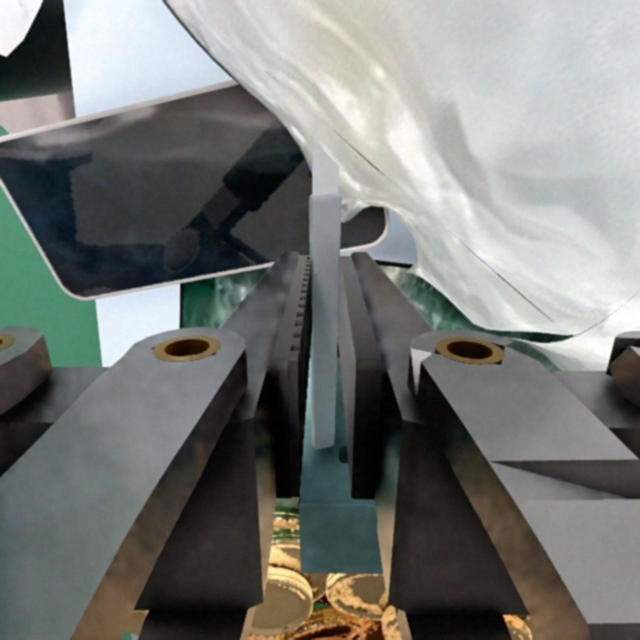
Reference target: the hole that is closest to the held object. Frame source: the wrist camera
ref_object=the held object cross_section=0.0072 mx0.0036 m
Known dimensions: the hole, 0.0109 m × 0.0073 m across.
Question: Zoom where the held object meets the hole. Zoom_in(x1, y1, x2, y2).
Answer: zoom_in(260, 340, 420, 500)
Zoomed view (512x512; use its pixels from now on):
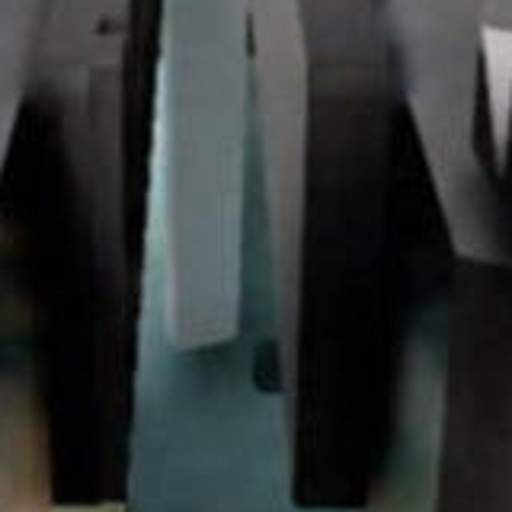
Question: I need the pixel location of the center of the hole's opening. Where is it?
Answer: (303, 366)
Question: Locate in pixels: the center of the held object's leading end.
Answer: (201, 335)
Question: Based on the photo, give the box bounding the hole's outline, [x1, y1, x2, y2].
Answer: [250, 338, 359, 395]
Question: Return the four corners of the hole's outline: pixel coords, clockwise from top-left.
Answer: (250, 338), (353, 340), (359, 395), (252, 394)
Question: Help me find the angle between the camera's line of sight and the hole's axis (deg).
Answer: 41
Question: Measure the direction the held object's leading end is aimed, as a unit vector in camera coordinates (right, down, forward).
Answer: [0.00, 0.84, 0.54]
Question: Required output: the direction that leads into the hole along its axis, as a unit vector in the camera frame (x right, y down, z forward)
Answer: [-0.01, 0.85, 0.52]
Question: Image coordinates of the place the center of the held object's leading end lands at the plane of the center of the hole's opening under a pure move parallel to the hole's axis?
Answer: (201, 357)
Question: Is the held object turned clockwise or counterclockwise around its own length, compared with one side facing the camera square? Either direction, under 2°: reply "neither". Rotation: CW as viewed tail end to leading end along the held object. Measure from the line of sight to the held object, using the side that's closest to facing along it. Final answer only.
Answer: counterclockwise
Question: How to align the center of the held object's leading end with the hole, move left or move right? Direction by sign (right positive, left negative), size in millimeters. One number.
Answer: 10.7
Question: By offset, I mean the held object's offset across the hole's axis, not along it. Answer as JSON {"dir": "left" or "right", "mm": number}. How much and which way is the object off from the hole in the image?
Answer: {"dir": "left", "mm": 10.7}
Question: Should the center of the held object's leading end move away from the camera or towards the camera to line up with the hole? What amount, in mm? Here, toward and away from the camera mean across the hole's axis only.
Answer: 0.4 mm towards
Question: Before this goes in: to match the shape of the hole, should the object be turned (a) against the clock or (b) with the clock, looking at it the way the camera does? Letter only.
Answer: b
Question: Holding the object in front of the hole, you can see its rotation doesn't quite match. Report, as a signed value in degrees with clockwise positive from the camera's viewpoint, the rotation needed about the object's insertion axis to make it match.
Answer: +17 degrees
